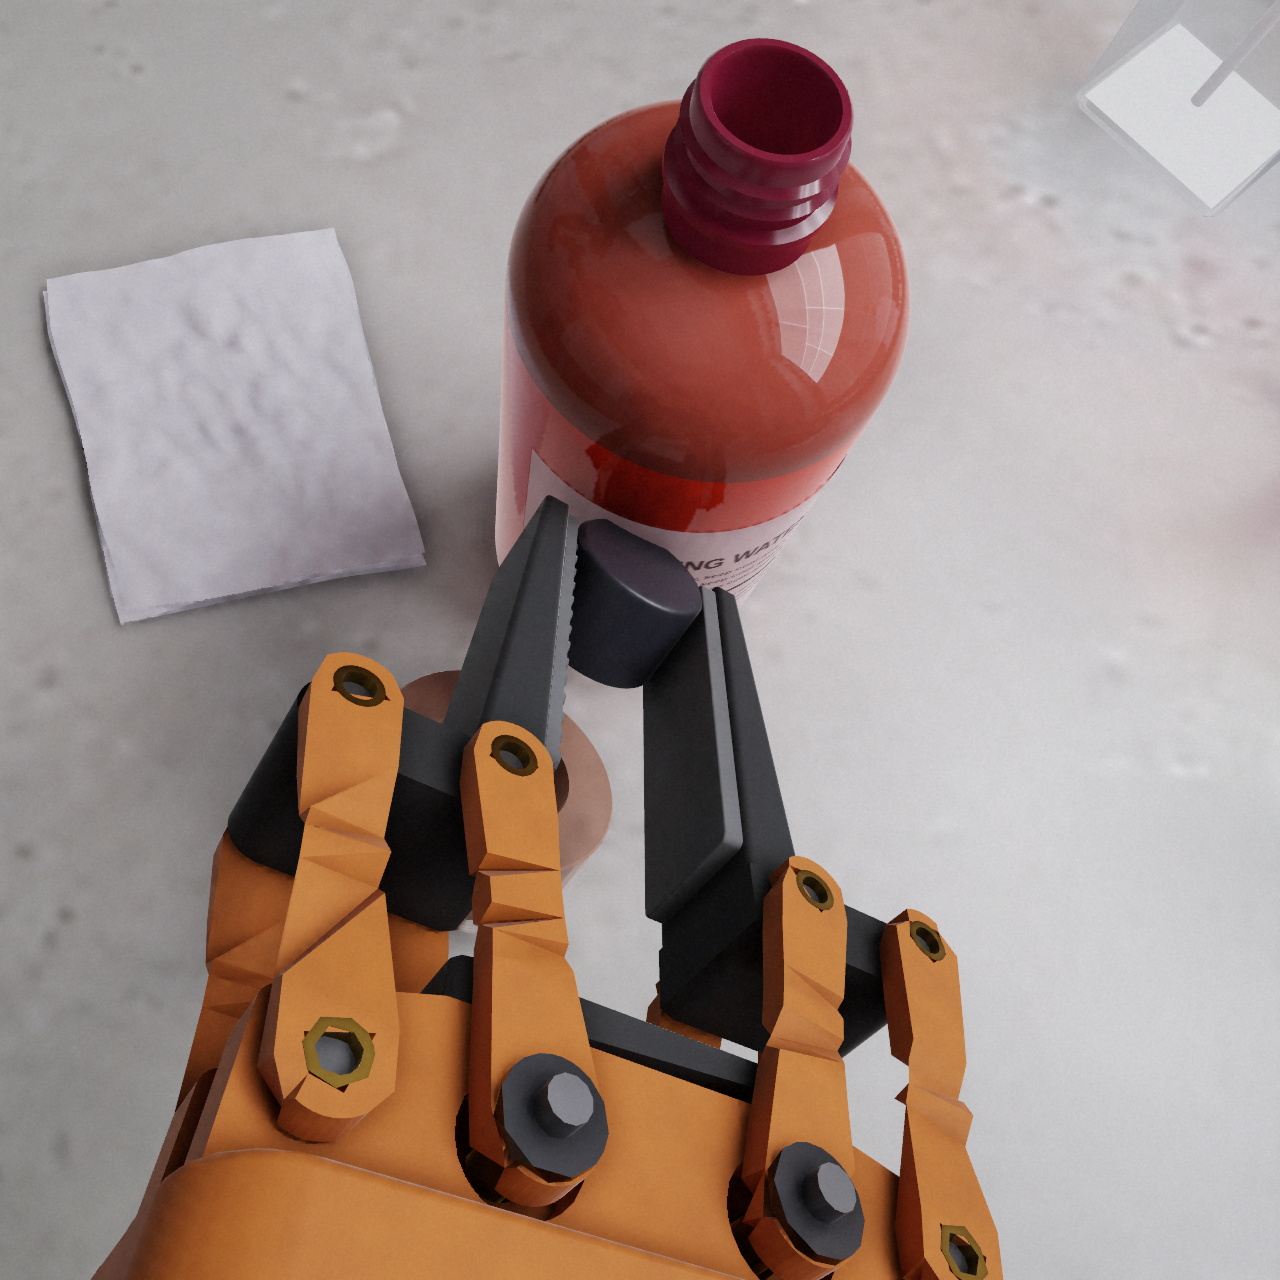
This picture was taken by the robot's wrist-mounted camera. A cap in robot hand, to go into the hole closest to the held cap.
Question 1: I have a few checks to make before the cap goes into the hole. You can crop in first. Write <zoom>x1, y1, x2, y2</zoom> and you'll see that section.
<zoom>320, 540, 780, 1000</zoom>
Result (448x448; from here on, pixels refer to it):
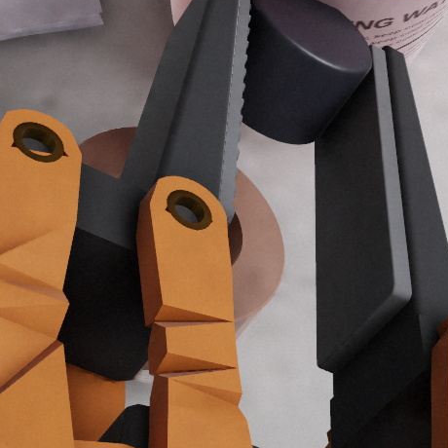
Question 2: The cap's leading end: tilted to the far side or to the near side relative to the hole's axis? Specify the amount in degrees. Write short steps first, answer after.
If it were straight, the cap would be seen about 55° from end-on
It's seen about 63° from end-on
Its rear end leans 63 - 55 = 8° to the far side, so its leading end points to the near side
So: 8 degrees to the near side
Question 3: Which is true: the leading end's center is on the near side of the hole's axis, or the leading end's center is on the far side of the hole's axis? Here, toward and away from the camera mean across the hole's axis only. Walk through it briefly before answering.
Leading end at [262, 97], hole at [176, 217]
Gap along the axis ≈ 33.5 mm
Pushed straight in, it lands at [188, 207]
Its miss has a component of 14.8 px to the far side
Scale that way ≈ 3.36 px/mm
Offset = 14.8 / 3.36 = 4.4 mm
So: Far side
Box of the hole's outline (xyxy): [107, 161, 242, 278]
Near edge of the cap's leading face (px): [244, 125]
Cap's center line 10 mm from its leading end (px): [291, 57]
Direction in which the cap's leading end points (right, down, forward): [-0.54, 0.73, 0.43]
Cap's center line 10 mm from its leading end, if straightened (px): [288, 59]
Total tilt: 8 degrees
